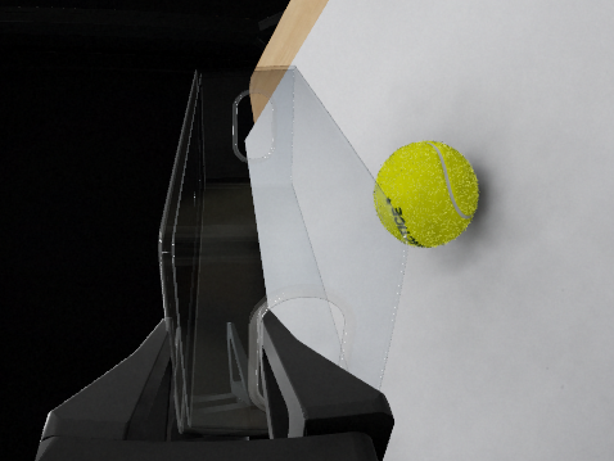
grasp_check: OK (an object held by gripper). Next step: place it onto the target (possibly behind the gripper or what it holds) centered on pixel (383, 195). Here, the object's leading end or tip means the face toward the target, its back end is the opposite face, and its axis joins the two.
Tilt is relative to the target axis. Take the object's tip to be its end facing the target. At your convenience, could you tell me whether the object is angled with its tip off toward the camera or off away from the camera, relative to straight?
Toward
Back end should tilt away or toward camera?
toward
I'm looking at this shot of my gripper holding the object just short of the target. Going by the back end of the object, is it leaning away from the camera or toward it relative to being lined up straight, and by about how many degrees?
Away from the camera, 16°
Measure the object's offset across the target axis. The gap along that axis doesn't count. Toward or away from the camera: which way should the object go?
Away from the camera
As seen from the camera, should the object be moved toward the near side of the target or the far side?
far
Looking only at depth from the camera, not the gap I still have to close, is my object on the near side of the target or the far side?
It's on the near side.
